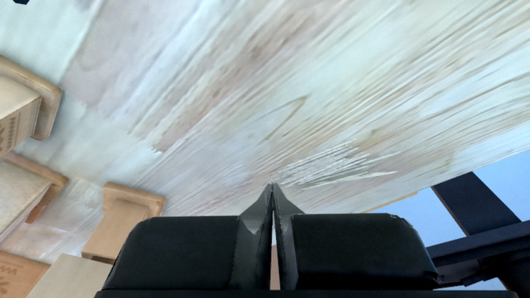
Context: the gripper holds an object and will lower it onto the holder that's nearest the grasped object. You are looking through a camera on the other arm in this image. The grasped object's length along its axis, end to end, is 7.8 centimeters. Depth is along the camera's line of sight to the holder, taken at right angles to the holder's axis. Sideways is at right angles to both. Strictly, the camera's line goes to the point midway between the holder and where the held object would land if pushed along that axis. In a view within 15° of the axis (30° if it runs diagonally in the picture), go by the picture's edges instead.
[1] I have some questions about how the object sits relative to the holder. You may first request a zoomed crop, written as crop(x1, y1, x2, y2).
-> crop(50, 198, 150, 298)
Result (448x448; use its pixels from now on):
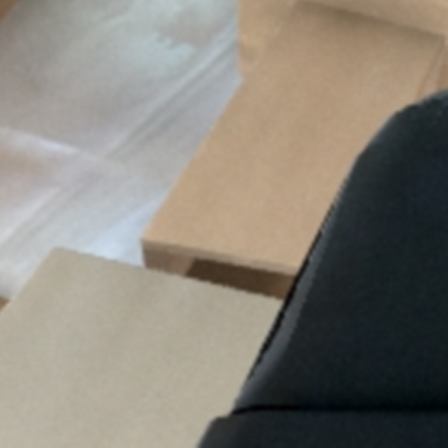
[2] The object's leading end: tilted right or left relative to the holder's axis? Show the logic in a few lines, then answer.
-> Leading end at (189, 319)
10 mm back along its center line: (151, 378)
If it were straight, that would be at (155, 379)
The difference has a component of 3.8 px left
At about 6.39 px/mm, that's 3.8 / 6.39 = 0.6 mm
Its rear end leans asin(0.6 / 10) = 3° that way, so its leading end points right
Answer: Right
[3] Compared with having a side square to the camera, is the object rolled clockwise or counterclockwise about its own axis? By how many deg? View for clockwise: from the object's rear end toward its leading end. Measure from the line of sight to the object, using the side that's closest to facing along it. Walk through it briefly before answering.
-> Across its leading end, its midline runs from (62, 290) to (309, 347)
Square to the camera, that would run from (63, 283) to (306, 353)
So it's rolled about 11° counterclockwise
Answer: Counterclockwise, 11°
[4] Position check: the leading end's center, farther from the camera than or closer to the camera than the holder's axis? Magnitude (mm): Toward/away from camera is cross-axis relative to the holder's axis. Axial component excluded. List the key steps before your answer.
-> Leading end at (189, 319), holder at (236, 287)
Gap along the axis ≈ 4.5 mm
Pushed straight on, it lands at (204, 294)
Its miss has a component of 14.8 px farther from the camera
Scale that way ≈ 1.95 px/mm
Offset = 14.8 / 1.95 = 7.6 mm
Answer: Farther, 7.6 mm
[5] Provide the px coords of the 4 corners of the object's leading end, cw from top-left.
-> (51, 244), (316, 307), (303, 381), (72, 331)
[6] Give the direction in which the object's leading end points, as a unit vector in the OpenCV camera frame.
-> [0.06, -0.62, 0.78]
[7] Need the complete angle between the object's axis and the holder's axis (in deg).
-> 3°
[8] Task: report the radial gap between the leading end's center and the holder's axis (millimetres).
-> 8.7 mm
